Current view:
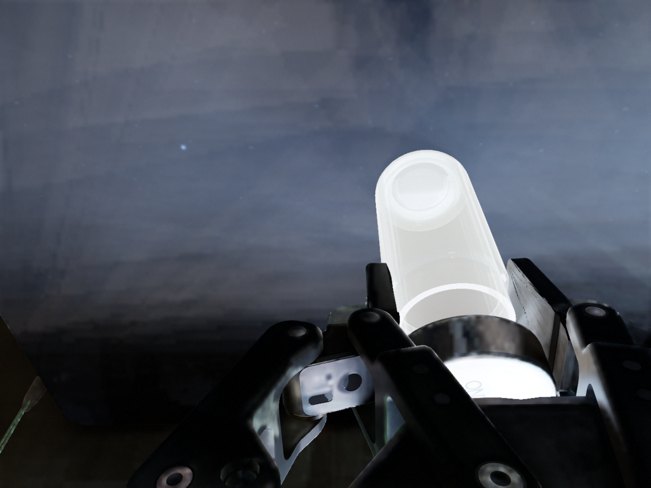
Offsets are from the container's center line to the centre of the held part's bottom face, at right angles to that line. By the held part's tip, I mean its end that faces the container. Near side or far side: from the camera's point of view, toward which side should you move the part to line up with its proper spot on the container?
Far side
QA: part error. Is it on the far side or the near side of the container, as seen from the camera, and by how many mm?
Near side, 2.6 mm
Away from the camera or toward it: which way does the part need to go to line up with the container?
away
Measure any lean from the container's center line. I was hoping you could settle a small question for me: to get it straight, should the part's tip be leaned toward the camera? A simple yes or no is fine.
No
